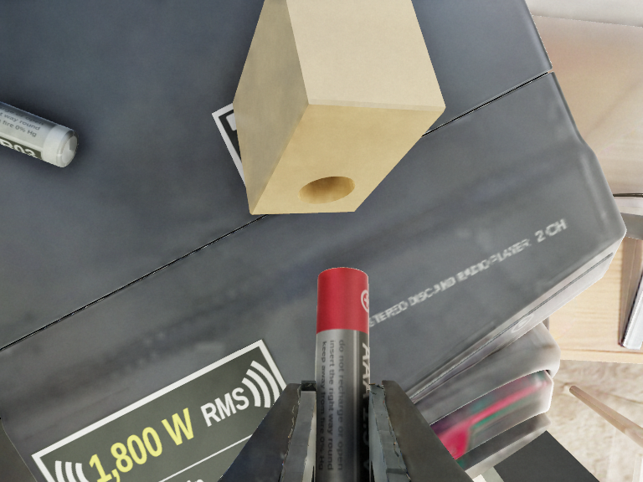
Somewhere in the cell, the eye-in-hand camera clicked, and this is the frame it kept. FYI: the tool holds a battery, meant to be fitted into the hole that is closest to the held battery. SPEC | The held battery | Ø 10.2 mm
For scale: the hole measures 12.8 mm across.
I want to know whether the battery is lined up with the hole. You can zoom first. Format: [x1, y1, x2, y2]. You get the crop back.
[160, 82, 560, 482]
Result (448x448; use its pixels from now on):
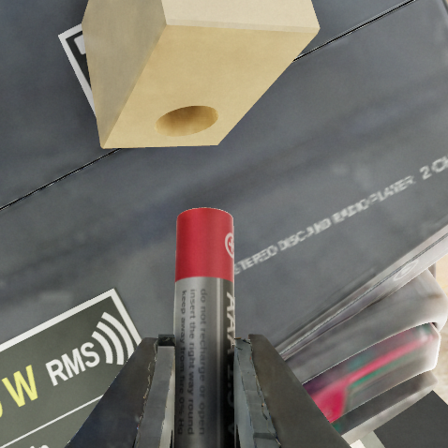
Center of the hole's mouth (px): x=186, y=121
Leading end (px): x=205, y=210
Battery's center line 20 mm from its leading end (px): x=204, y=320
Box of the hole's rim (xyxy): [154, 105, 218, 136]
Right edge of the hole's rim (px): x=218, y=114
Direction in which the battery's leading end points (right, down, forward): [0.03, -0.90, 0.43]
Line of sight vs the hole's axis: 65°
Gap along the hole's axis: 18.6 mm
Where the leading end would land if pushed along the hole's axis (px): x=185, y=120
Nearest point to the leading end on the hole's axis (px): x=206, y=211
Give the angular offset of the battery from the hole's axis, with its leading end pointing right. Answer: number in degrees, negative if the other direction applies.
+12
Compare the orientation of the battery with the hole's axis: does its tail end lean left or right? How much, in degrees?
12° left
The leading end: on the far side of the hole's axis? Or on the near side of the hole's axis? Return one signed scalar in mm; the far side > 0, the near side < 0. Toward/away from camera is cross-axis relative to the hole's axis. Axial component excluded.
-0.6
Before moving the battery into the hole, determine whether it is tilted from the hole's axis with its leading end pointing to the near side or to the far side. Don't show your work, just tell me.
Far side
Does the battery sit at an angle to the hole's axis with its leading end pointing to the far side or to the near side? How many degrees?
6° to the far side
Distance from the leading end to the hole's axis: 0.7 mm
